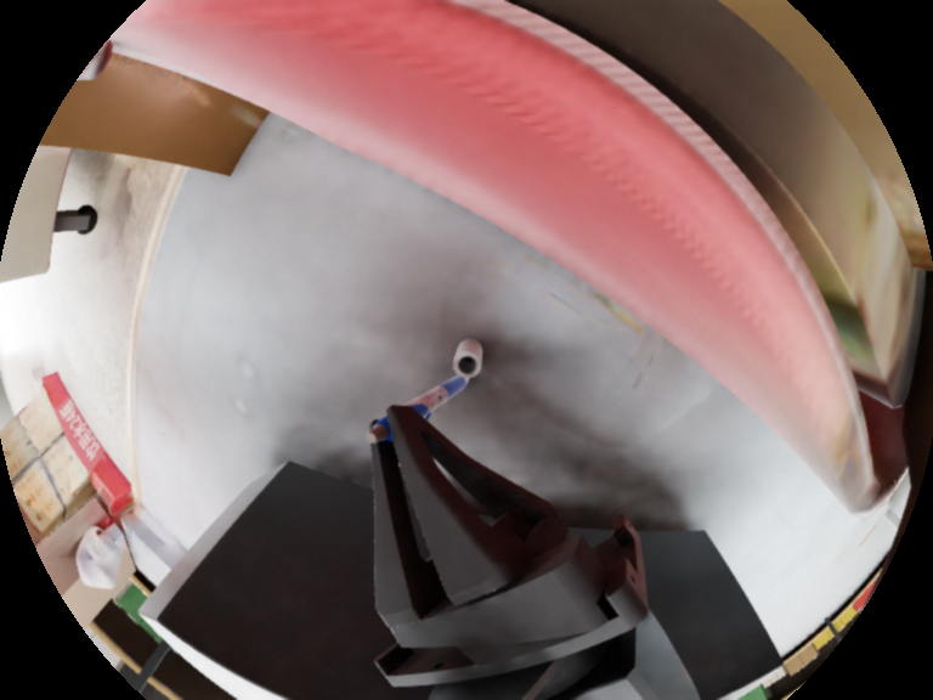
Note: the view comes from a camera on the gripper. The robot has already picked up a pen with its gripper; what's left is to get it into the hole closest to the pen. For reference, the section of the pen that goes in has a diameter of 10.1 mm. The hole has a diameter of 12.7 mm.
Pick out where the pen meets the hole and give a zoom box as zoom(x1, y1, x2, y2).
zoom(400, 300, 530, 430)
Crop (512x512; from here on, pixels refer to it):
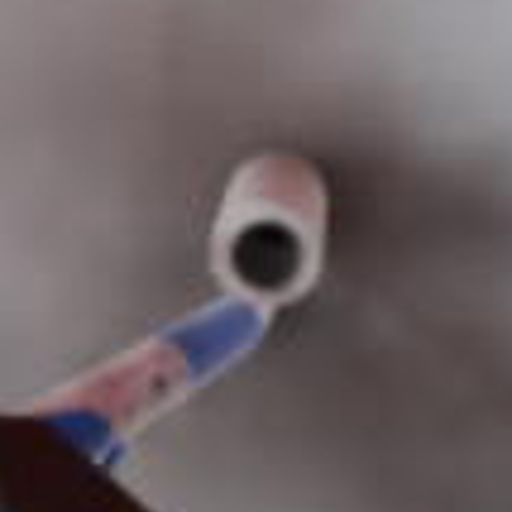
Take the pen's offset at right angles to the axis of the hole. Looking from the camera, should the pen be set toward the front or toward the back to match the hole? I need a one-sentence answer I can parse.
It should be set toward the front.
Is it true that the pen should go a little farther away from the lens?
No
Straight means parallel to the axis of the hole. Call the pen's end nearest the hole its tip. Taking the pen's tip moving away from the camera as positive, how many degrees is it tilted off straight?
8°
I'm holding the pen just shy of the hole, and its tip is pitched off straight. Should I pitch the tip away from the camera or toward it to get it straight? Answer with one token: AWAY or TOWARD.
TOWARD
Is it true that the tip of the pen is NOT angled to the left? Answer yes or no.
yes
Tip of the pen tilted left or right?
Right
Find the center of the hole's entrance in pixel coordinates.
[266, 255]
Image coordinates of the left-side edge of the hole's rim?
[232, 249]
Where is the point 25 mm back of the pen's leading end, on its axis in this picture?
[227, 329]
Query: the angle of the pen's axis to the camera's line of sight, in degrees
17
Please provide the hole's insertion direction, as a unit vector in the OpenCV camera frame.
[0.06, -0.26, 0.96]
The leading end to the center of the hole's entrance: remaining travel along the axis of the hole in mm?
Unclear from this far: roughly 0 to 22 mm. A closer look would settle it.
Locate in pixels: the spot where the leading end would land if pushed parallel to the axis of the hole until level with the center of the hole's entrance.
[264, 300]
